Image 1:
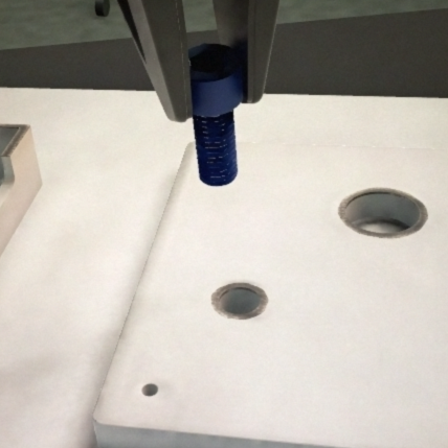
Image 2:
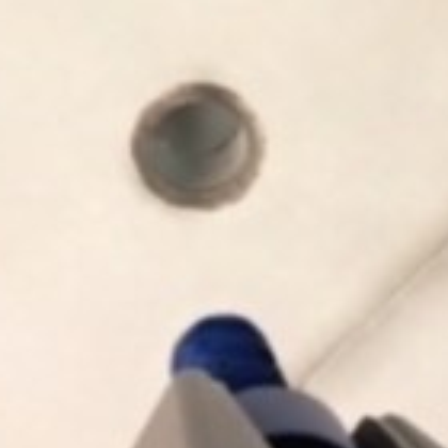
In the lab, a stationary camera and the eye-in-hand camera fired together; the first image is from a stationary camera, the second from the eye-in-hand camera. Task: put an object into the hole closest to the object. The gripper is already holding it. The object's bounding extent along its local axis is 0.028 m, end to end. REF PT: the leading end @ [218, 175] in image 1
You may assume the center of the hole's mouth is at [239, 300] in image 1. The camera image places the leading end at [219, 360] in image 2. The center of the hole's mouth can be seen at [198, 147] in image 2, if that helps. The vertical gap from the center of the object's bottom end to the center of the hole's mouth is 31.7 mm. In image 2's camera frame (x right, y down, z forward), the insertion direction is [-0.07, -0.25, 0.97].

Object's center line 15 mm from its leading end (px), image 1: [213, 117]
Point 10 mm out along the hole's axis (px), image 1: [237, 266]
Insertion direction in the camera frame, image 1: [0.07, 0.80, 0.60]
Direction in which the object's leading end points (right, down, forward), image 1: [0.09, 0.69, 0.72]
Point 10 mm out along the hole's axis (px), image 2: [202, 191]
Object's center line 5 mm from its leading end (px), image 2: [229, 385]
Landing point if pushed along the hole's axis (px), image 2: [204, 192]
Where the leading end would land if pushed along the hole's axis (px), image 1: [225, 291]
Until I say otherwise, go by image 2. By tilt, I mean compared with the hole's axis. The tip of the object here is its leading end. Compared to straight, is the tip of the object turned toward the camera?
No
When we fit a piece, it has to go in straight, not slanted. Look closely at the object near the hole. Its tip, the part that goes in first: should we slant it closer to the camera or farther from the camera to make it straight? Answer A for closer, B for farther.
A
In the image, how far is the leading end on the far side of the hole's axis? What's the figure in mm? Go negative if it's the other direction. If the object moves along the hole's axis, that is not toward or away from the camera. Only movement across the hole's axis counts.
4.6
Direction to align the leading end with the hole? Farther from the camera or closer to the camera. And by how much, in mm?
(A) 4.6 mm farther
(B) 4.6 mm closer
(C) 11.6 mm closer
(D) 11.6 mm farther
B
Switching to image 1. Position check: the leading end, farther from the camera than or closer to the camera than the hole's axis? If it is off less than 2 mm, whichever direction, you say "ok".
Farther
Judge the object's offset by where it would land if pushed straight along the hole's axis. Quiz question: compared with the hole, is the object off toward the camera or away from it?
Away from it
